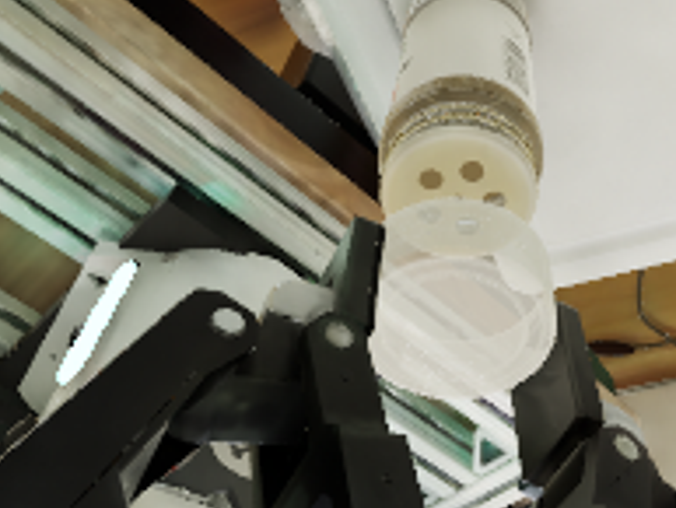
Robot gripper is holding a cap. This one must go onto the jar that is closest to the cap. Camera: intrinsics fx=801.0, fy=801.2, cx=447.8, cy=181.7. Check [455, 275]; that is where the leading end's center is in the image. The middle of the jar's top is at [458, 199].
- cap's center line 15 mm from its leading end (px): [453, 321]
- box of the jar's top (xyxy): [380, 131, 538, 260]
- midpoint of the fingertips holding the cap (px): [450, 285]
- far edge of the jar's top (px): [456, 260]
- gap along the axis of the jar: 22.6 mm
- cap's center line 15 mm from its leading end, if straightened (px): [453, 322]
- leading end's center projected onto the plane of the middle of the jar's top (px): [457, 216]
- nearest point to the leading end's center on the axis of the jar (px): [456, 258]

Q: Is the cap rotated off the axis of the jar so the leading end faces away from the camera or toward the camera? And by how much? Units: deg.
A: away, 1°

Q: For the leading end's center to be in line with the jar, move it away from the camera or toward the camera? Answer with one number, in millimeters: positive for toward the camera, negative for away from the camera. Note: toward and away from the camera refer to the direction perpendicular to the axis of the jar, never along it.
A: 5.1
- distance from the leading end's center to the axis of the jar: 5.1 mm
